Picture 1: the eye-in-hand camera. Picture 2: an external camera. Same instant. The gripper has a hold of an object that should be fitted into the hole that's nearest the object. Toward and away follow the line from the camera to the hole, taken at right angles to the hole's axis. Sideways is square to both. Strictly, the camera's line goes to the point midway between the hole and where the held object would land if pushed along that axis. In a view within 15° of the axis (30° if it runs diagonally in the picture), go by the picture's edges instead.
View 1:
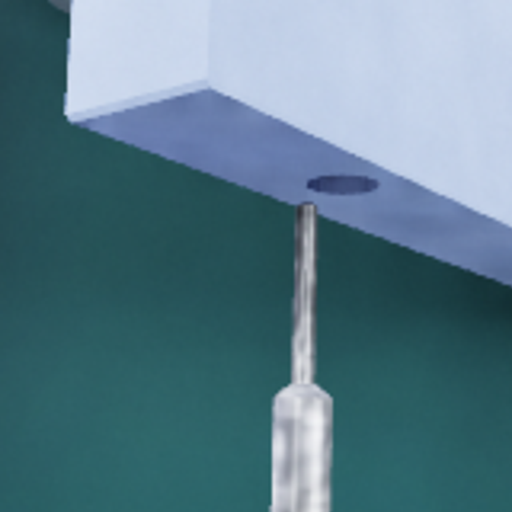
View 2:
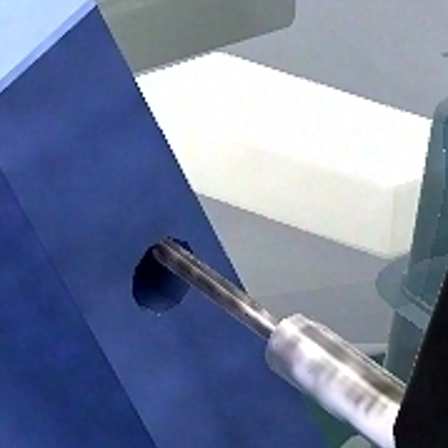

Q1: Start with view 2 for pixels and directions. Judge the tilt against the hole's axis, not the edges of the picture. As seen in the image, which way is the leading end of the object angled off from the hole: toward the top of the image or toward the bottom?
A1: top

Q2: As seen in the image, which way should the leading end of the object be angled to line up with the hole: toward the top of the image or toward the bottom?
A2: bottom

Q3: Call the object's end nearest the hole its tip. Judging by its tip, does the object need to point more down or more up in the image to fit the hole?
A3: down

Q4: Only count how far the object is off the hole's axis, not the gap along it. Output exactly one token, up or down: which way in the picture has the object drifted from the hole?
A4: up

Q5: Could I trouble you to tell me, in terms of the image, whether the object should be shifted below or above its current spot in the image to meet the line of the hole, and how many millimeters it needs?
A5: Below, 2.3 mm

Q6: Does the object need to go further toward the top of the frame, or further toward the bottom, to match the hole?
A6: Further toward the bottom

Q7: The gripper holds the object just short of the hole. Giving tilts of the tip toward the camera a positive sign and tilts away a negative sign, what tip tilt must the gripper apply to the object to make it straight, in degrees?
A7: -3.4°

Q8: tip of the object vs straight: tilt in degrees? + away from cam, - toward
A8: -3.4°

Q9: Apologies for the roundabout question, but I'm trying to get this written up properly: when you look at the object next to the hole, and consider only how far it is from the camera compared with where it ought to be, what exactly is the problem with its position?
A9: It's too close to the camera

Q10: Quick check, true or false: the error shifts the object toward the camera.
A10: True
